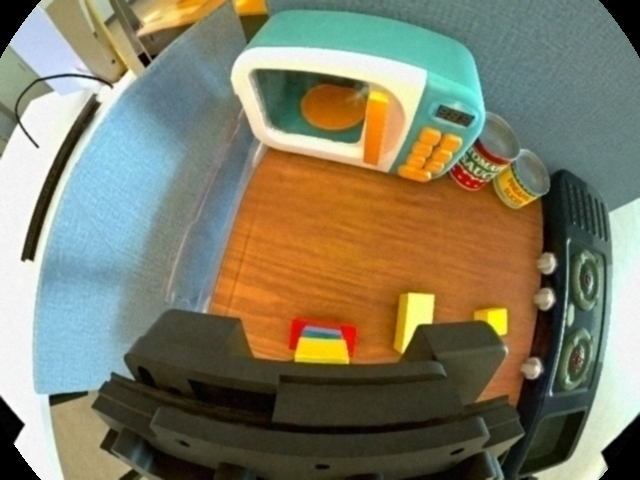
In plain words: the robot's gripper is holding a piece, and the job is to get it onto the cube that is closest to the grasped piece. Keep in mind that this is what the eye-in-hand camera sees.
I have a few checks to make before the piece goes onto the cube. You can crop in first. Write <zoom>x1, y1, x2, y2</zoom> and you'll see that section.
<zoom>270, 300, 370, 400</zoom>
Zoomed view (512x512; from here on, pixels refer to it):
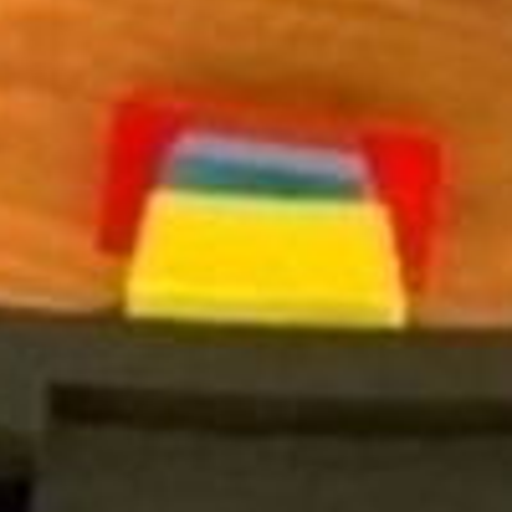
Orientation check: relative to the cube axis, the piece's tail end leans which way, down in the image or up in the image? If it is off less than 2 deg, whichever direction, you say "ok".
Down
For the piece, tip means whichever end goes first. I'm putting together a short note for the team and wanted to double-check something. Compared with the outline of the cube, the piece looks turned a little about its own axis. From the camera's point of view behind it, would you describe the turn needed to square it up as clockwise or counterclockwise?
Clockwise
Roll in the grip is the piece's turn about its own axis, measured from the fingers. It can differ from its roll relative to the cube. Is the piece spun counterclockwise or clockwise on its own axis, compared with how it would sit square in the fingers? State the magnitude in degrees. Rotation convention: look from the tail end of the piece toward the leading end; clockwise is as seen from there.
Clockwise, 1 deg
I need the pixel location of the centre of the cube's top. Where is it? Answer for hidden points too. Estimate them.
(254, 268)
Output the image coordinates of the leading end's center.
(259, 295)
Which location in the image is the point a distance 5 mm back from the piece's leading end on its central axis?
(259, 312)
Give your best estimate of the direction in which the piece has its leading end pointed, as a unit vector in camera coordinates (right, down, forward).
[0.01, 0.02, 1.00]
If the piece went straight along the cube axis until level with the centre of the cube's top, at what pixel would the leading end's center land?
(260, 280)
